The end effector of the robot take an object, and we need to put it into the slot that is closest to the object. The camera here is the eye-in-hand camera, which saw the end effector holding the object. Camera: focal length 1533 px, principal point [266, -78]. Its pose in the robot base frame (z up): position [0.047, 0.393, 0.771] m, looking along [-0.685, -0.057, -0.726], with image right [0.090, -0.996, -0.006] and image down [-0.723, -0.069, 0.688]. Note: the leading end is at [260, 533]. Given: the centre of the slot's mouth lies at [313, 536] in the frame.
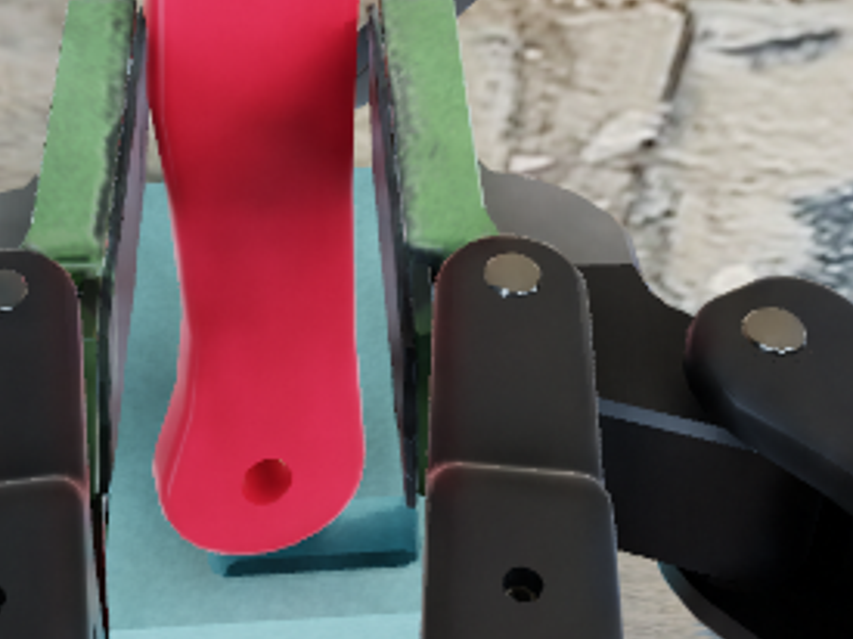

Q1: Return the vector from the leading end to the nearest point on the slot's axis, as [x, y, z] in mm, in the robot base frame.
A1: [1.3, -6.4, -0.8]
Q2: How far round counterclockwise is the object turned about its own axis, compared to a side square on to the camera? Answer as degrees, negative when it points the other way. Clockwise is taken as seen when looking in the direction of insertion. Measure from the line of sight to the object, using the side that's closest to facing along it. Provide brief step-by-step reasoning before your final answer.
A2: Across its leading end, its midline runs from [215, 543] to [305, 524]
Square to the camera, that would run from [214, 535] to [307, 532]
So it's rolled about 12° counterclockwise
=> 12
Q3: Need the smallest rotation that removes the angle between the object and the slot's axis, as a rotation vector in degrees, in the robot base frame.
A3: [3, -14, 5]
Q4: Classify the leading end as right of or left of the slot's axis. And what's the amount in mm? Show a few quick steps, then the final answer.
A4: Leading end at [260, 533], slot at [313, 536]
Gap along the axis ≈ 2.9 mm
Pushed straight in, it lands at [263, 544]
Its miss has a component of 50.9 px left
Scale that way ≈ 7.79 px/mm
Offset = 50.9 / 7.79 = 6.5 mm
=> Left, 6.5 mm
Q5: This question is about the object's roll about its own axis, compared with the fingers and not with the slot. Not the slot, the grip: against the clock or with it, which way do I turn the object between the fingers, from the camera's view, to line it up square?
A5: with
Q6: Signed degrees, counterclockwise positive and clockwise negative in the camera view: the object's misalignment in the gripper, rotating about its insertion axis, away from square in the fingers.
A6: 13°
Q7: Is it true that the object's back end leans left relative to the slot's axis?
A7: No
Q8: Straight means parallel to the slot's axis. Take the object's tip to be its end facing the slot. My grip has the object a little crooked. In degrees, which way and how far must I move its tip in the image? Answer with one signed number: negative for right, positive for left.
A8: -7°
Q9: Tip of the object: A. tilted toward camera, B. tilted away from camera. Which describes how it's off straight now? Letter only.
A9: A
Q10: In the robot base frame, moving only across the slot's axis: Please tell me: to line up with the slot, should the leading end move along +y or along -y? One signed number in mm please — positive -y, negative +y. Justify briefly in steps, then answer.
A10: Move right ≈ 6.5 mm, along [0.19, -0.96, -0.20]
Move farther from the camera ≈ -0.5 mm, along [-0.04, 0.19, -0.98]
y: 6.5 × -0.96 + -0.5 × 0.19 = -6.3 mm
=> 6.3
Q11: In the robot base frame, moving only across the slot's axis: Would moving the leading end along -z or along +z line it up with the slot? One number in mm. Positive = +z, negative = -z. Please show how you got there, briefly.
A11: Move right ≈ 6.5 mm, along [0.19, -0.96, -0.20]
Move farther from the camera ≈ -0.5 mm, along [-0.04, 0.19, -0.98]
z: 6.5 × -0.2 + -0.5 × -0.98 = -0.8 mm
=> -0.8
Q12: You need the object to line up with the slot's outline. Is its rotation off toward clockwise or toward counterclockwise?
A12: It's off toward counterclockwise.
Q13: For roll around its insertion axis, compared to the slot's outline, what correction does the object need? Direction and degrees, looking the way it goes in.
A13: Clockwise 13°
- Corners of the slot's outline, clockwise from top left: [208, 507], [416, 494], [422, 565], [207, 578]
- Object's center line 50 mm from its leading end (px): [252, 230]
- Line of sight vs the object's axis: 39 degrees
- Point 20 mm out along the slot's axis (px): [299, 461]
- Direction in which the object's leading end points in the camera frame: [0.02, 0.87, 0.49]
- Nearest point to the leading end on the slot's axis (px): [311, 525]
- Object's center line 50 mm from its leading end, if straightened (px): [210, 320]
